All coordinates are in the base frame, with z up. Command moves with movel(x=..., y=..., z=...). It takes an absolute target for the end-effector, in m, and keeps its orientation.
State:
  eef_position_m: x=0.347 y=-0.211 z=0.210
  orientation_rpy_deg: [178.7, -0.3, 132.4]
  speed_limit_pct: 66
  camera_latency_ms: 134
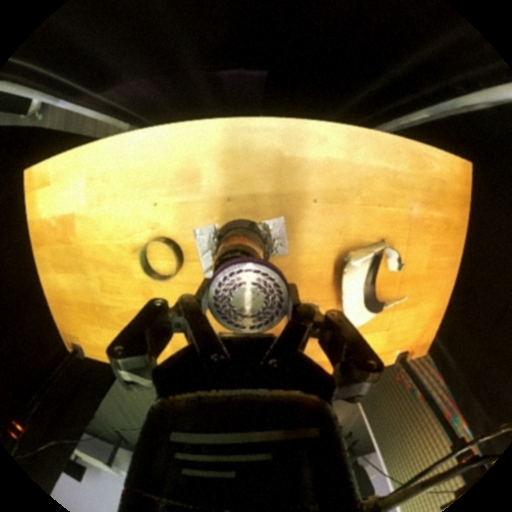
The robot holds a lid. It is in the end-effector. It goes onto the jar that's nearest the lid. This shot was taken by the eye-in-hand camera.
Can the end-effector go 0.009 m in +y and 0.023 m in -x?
movel(x=0.324, y=-0.202, z=0.210)
